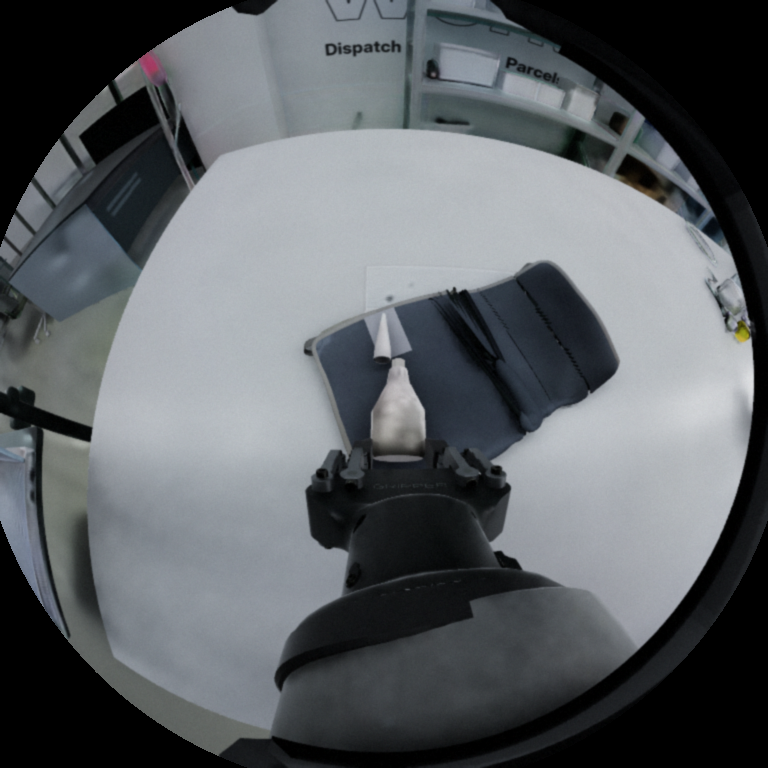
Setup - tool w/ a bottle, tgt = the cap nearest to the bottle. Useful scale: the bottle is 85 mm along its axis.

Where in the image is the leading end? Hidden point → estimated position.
(398, 361)

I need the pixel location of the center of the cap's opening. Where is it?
(382, 359)

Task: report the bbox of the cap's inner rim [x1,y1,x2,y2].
[374, 356, 389, 363]

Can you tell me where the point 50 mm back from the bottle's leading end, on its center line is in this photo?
(398, 416)

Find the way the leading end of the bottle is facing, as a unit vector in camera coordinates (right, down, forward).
[0.02, -0.92, 0.39]

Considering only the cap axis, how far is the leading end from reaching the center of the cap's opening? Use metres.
0.0032 m

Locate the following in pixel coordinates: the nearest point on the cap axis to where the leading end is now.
(382, 363)

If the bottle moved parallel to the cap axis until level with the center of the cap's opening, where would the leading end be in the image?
(398, 358)

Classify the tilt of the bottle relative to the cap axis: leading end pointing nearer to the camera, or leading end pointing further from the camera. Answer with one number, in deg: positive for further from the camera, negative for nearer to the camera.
0.6
